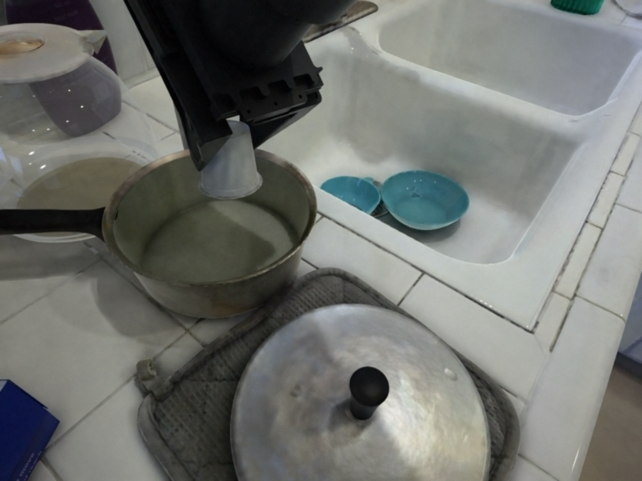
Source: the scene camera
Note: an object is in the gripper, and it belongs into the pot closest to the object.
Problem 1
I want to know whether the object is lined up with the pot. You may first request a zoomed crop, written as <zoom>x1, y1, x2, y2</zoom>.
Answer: <zoom>70, 0, 460, 390</zoom>
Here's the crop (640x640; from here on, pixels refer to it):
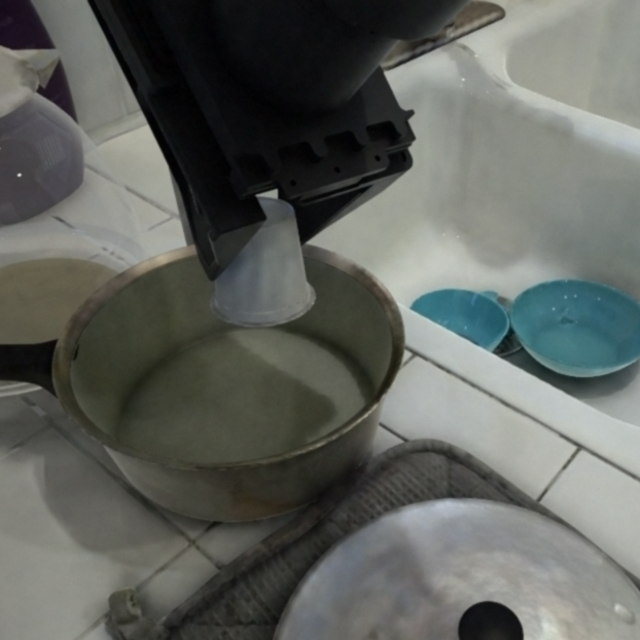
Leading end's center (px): [263, 299]
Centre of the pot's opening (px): [235, 334]
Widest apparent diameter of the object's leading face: 105 px
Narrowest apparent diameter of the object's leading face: 52 px
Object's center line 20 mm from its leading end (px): [258, 262]
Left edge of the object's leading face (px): [210, 305]
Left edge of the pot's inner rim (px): [56, 361]
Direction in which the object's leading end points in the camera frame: [-0.02, 0.78, 0.62]
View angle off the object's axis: 60°
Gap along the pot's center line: 5.0 mm
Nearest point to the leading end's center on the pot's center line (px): [234, 327]
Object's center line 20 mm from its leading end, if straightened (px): [258, 266]
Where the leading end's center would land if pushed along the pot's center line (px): [264, 306]
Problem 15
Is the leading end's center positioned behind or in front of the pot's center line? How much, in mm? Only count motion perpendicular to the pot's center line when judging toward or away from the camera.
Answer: Behind, 18.0 mm
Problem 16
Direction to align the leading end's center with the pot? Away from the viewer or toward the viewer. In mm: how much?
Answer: Toward, 18.0 mm
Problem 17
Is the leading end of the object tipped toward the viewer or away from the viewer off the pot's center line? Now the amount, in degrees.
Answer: Toward, 8°
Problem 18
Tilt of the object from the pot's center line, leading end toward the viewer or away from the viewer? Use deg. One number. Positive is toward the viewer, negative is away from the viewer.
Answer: +8
